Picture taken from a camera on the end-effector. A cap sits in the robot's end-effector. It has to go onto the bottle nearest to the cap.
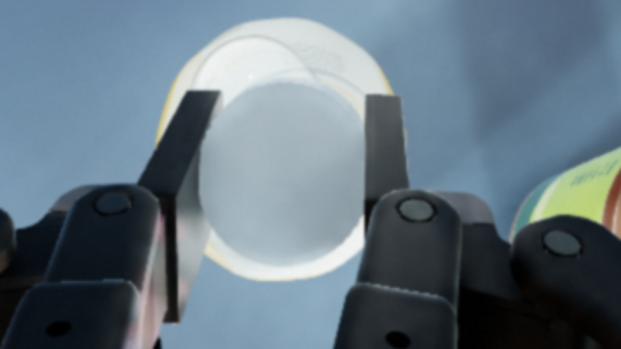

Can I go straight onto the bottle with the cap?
Not yet. Tilt the cap's back end 13° up in the image, pivoting on its leading end. Shift the cap 8.5 mm left and 12.3 mm up in the image. Then slide it straight on.
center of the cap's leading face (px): [290, 161]
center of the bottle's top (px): [250, 97]
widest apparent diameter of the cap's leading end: 174 px
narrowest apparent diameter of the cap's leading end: 163 px
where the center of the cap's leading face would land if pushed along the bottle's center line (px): [292, 163]
